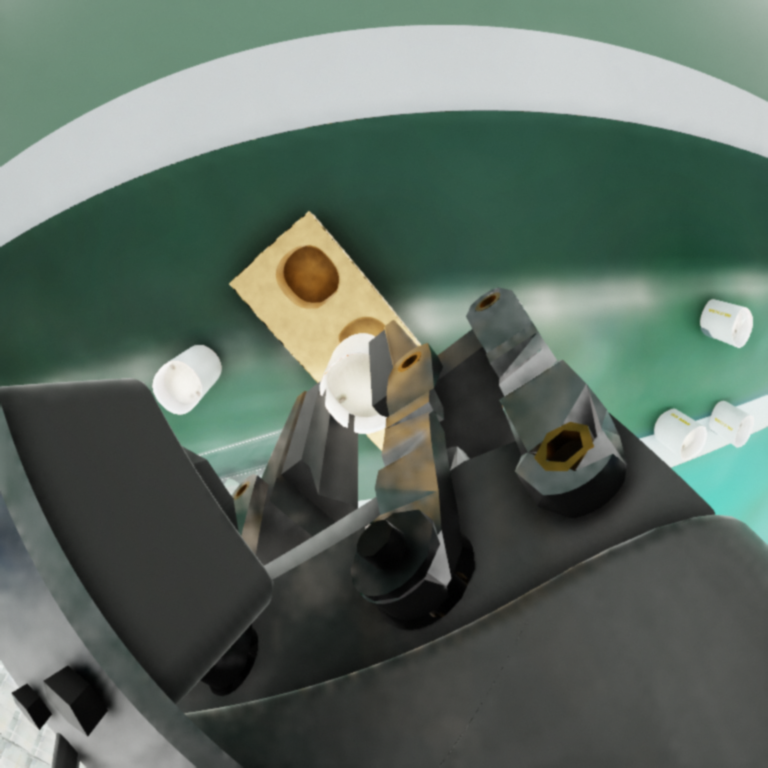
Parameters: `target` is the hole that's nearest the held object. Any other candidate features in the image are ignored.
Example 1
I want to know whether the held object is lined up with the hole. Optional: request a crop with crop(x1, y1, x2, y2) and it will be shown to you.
crop(290, 290, 440, 440)
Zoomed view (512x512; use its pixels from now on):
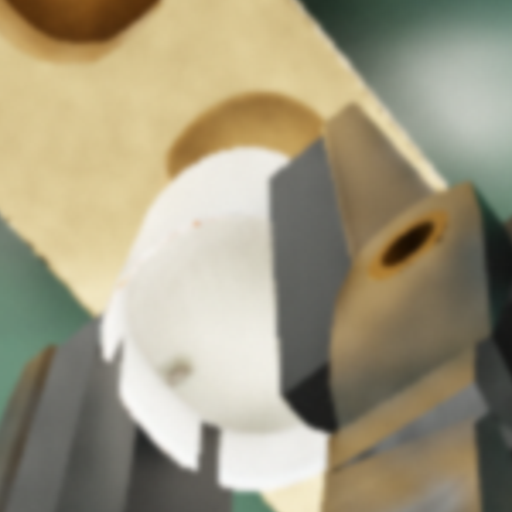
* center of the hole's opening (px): (266, 197)
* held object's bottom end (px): (257, 262)
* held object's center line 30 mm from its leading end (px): (252, 341)
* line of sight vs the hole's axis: 15°
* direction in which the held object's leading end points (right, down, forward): [-0.03, -0.32, 0.95]
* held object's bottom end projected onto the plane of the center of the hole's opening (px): (251, 201)
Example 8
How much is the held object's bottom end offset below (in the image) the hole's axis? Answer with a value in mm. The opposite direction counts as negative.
+0.5
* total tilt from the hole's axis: 3°
